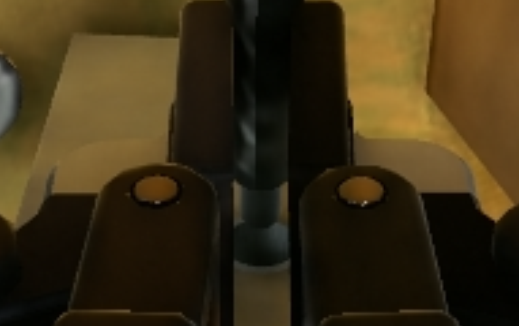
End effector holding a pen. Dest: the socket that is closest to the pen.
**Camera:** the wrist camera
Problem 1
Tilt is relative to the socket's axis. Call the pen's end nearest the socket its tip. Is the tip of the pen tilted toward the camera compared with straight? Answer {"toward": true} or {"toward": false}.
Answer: {"toward": false}

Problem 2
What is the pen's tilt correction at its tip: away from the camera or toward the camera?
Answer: The tip needs 22.2° toward the camera.

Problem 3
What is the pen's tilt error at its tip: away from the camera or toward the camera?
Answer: The tip is off by 22.2° away from the camera.

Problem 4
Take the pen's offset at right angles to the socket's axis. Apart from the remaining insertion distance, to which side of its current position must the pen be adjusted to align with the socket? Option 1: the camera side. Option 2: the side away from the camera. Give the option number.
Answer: 1

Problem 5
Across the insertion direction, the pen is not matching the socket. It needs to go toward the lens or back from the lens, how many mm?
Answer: Toward the lens, 4.2 mm.
